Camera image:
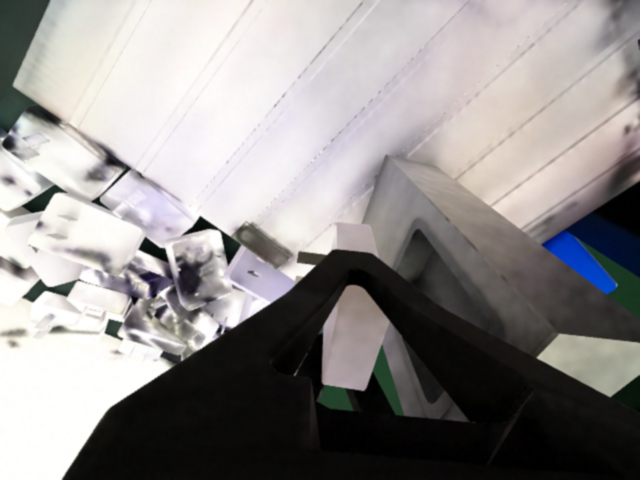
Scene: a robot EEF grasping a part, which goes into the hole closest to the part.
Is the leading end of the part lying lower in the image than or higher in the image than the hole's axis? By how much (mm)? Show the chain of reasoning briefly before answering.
Leading end at (367, 297), hole at (422, 306)
Gap along the axis ≈ 23.0 mm
Pushed straight in, it lands at (422, 304)
Its miss has a component of 1.4 px up in the image
Scale that way ≈ 2.59 px/mm
Offset = 1.4 / 2.59 = 0.5 mm
So: Higher, 0.5 mm
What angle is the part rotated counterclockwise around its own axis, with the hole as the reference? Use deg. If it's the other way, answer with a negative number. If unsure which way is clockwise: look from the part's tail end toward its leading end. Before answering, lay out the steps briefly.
Across its leading end, its midline runs from (358, 332) to (379, 256)
Matched to the hole, that would run from (358, 332) to (379, 257)
So it's rolled about 1° counterclockwise
So: +1
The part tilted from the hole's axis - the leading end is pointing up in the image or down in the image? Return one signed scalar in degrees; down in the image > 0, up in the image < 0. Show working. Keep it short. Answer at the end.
Leading end at (367, 297)
10 mm back along its center line: (341, 294)
If it were straight, that would be at (342, 294)
The difference has a component of 0.0 px up in the image
At about 2.71 px/mm, that's 0.0 / 2.71 = 0.0 mm
Its tail end leans asin(0.0 / 10) = 0° that way
So: 0
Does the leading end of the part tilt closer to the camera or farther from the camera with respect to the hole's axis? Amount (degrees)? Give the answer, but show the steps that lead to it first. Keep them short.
Leading end at (367, 297)
10 mm back along its center line: (341, 294)
If it were straight, that would be at (342, 294)
The difference has a component of 1.2 px farther from the camera
At about 0.76 px/mm, that's 1.2 / 0.76 = 1.6 mm
Its tail end leans asin(1.6 / 10) = 9° that way, so its leading end points closer to the camera
So: Closer, 9°
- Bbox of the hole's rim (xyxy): [385, 225, 493, 409]
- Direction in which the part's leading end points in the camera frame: [0.99, 0.13, 0.03]
